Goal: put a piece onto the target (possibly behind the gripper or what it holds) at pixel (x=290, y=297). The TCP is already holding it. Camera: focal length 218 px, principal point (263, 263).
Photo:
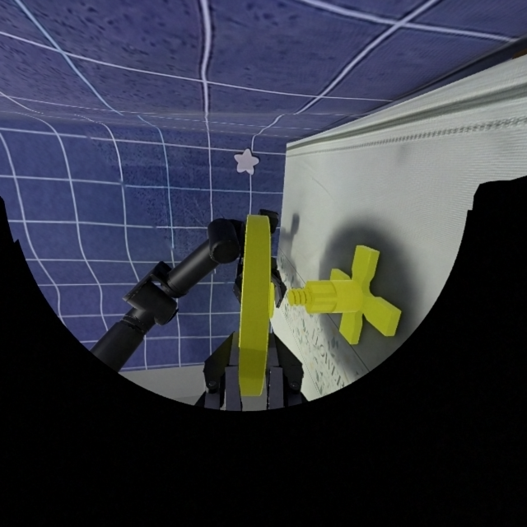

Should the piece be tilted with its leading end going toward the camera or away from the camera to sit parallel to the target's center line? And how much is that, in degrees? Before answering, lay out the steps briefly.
If it were straight, the piece would be seen about 76° from end-on
It's seen about 83° from end-on
Its back end leans 83 - 76 = 7° away from the camera, so its leading end points toward the camera
Answer: Away, 7 degrees
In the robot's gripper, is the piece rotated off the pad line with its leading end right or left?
Right
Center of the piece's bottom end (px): (272, 300)
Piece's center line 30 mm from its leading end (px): (246, 299)
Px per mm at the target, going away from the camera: 0.3
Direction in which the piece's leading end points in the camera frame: [1.00, 0.05, 0.07]
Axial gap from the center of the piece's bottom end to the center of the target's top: 23.7 mm
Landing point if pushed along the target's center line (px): (291, 299)
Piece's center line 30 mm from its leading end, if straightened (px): (247, 301)
